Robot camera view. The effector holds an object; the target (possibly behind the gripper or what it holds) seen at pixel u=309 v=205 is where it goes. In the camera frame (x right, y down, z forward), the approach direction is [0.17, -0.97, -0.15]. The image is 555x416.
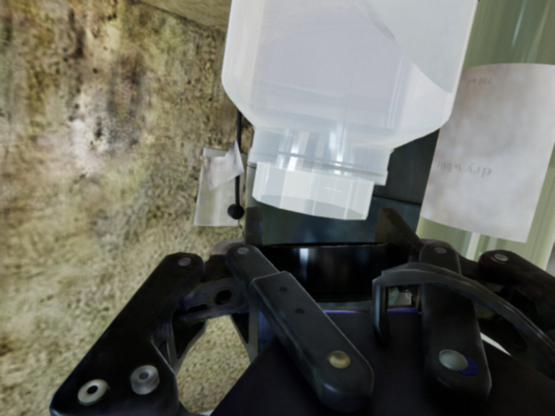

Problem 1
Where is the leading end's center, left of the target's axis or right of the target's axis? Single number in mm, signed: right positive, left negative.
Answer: 10
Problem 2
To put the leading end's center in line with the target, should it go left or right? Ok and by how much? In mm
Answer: left, 10 mm
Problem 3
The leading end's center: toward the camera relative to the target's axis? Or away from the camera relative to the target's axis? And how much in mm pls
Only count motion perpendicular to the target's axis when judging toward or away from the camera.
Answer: Unclear from this view: probably between 12 mm toward and 2 mm away. I'd look again from closer, or from another side.
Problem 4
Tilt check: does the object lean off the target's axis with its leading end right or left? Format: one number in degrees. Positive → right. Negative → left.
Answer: -12
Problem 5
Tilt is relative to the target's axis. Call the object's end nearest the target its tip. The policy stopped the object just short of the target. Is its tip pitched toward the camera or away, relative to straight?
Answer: Its tip is pitched away from the camera.
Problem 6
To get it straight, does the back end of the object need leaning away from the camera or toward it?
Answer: Away from the camera
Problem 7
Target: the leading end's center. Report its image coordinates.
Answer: (325, 244)
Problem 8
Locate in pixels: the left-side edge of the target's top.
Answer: (253, 195)
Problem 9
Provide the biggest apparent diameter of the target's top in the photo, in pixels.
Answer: 117 px
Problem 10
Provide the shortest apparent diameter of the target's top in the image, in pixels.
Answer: 15 px
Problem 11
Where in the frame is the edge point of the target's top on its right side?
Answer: (368, 216)
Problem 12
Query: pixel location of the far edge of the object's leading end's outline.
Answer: (326, 242)
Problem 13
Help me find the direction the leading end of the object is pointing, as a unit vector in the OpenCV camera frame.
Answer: [-0.02, -1.00, 0.07]
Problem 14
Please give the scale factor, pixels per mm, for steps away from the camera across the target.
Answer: 0.3
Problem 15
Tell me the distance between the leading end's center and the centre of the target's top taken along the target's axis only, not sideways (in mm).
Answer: 15 mm
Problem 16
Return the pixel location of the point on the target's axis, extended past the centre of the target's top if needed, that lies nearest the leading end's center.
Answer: (303, 239)
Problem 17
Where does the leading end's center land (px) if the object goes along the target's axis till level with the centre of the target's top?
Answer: (332, 210)
